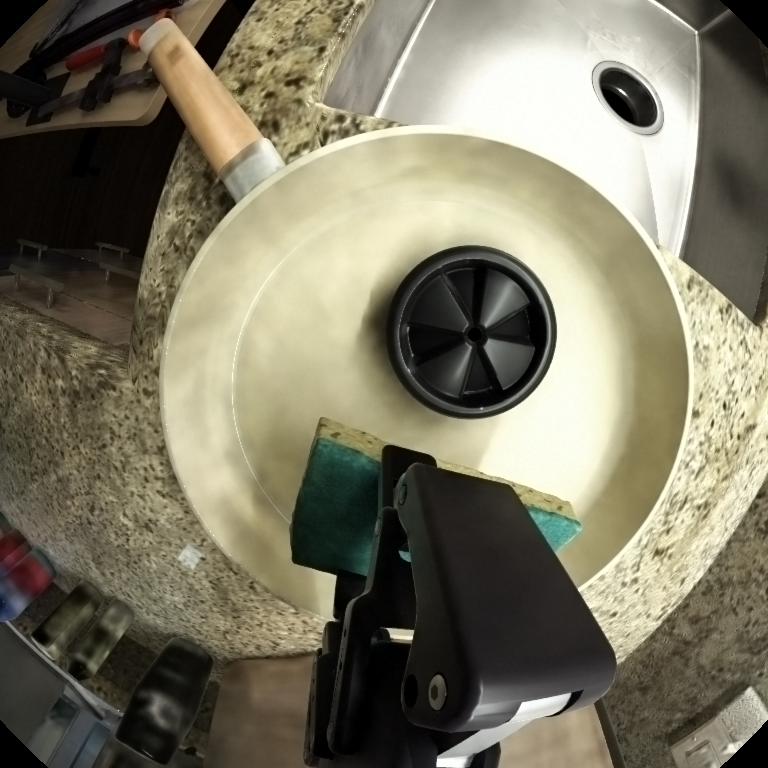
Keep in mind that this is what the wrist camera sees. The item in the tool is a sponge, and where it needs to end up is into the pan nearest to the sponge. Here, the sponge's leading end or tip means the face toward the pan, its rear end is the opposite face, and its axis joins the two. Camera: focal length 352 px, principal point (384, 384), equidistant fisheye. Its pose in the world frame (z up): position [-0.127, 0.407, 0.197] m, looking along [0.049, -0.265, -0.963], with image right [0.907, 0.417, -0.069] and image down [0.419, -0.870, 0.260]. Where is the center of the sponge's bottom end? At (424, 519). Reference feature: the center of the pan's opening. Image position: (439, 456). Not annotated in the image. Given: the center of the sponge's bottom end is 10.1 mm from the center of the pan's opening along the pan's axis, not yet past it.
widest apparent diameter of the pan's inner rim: 526 px
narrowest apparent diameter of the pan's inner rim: 501 px
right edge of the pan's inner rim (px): (687, 412)
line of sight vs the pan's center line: 27.3°
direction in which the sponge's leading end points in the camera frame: [0.13, -0.38, 0.92]
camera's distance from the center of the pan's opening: 15.9 cm
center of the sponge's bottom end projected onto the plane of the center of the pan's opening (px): (423, 506)

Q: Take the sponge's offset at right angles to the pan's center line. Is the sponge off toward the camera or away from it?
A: away

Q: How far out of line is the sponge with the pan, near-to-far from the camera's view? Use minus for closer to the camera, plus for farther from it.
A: +26.5 mm

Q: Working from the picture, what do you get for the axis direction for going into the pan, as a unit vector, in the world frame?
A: [0.00, 0.00, -1.00]

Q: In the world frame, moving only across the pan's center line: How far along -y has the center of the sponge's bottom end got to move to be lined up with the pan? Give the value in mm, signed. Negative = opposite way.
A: -27.4

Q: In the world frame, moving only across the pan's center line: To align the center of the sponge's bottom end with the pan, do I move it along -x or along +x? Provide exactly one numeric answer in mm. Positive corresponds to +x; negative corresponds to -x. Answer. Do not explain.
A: -6.4

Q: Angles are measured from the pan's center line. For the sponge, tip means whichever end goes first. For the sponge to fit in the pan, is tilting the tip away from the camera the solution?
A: Yes

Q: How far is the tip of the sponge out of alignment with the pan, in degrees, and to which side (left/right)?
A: 4.8 degrees, right

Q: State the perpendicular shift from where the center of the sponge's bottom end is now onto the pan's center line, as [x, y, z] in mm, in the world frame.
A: [-6.4, 27.4, 0.0]
